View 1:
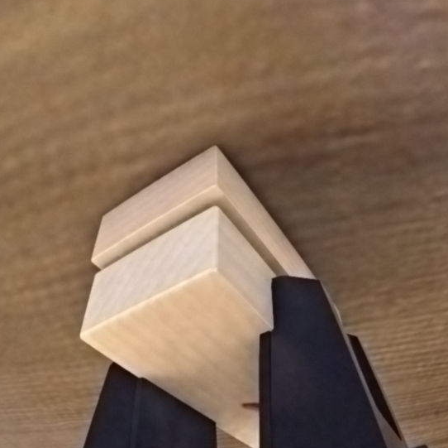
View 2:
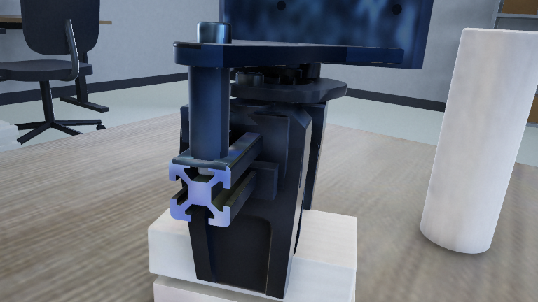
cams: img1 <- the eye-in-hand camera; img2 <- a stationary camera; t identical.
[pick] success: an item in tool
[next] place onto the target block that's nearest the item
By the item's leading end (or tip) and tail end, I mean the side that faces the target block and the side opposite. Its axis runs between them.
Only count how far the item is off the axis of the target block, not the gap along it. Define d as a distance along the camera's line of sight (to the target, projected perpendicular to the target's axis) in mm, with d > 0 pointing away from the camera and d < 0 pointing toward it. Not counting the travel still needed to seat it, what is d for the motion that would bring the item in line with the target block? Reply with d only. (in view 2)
-1.0
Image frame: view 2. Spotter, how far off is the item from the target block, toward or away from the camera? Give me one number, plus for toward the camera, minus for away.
-1.0 mm
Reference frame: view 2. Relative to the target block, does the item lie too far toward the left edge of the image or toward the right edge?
It lies too far toward the left edge.
